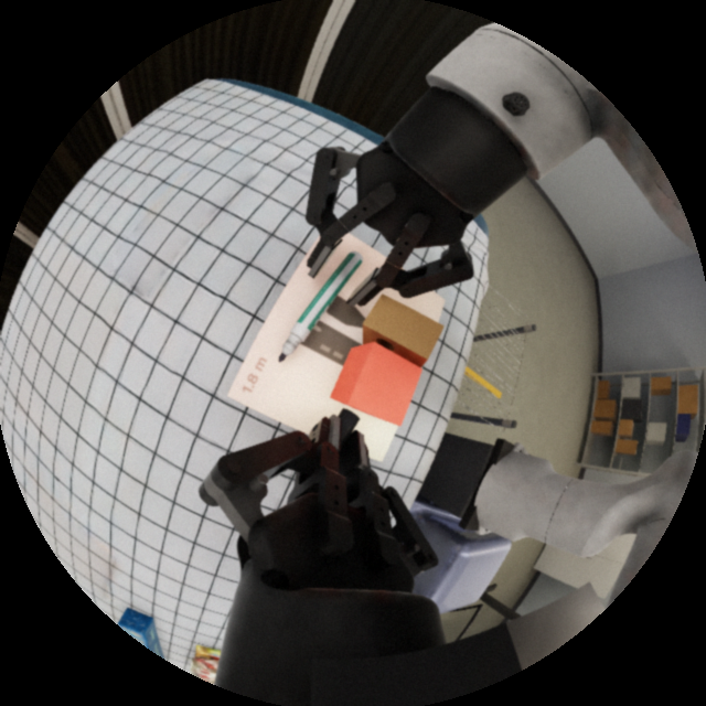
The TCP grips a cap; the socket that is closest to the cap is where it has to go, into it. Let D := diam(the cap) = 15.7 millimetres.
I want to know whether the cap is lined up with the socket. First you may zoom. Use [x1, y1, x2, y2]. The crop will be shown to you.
[320, 300, 460, 440]
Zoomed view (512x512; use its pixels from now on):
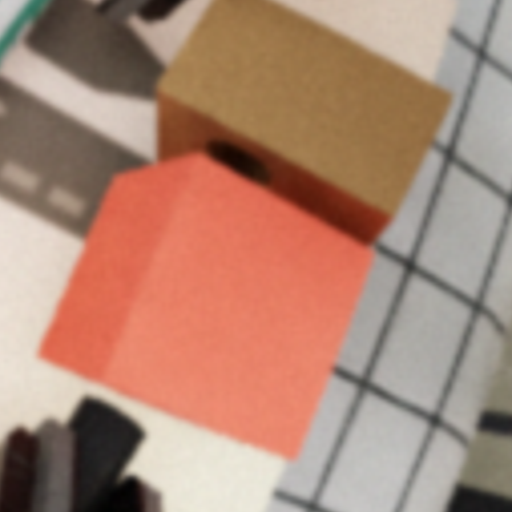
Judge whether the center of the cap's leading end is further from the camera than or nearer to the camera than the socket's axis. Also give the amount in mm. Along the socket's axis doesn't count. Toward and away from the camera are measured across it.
Can't tell exactly from this view: probably between 3.0 mm nearer and 8.0 mm further. I'd look again from closer, or from another side.
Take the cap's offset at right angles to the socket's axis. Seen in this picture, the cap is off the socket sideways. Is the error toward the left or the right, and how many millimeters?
Toward the right, 5.4 mm
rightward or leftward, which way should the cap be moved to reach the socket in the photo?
leftward
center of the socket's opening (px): [238, 162]
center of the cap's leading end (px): [114, 415]
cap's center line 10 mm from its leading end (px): [89, 455]
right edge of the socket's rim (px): [271, 182]
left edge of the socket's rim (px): [205, 143]
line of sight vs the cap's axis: 78 deg
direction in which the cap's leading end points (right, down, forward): [0.52, -0.76, 0.41]
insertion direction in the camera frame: [0.52, -0.81, 0.26]
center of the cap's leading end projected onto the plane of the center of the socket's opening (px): [259, 172]
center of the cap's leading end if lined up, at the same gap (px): [92, 402]
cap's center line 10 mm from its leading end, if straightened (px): [89, 456]
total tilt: 9 deg
